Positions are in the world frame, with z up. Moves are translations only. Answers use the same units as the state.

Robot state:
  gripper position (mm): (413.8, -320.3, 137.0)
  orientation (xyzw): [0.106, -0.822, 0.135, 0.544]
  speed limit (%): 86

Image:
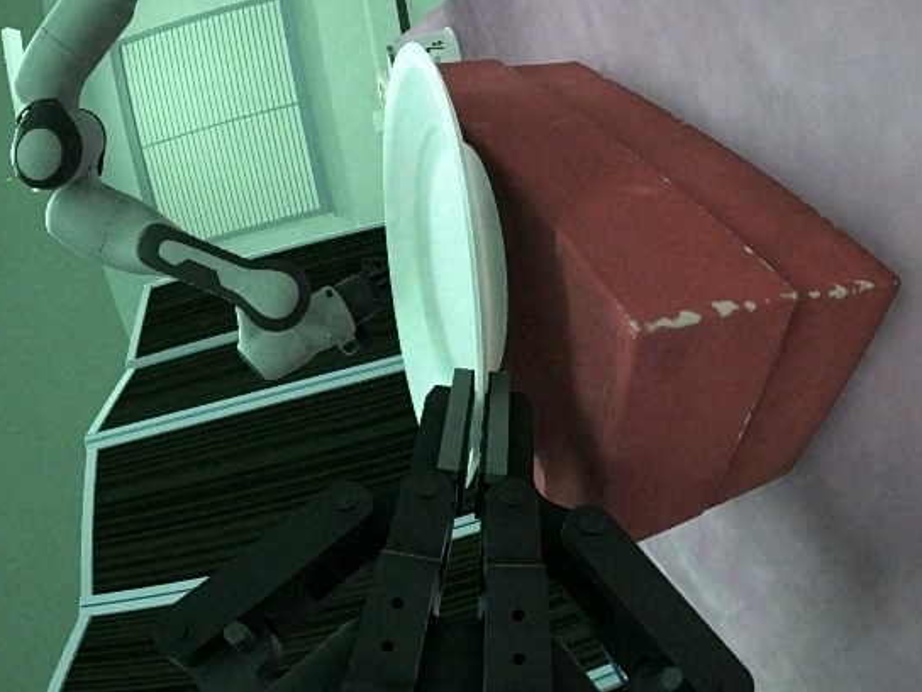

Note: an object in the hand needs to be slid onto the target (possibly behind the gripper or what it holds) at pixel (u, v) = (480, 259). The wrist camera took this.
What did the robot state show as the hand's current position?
(413.8, -320.3, 137.0)
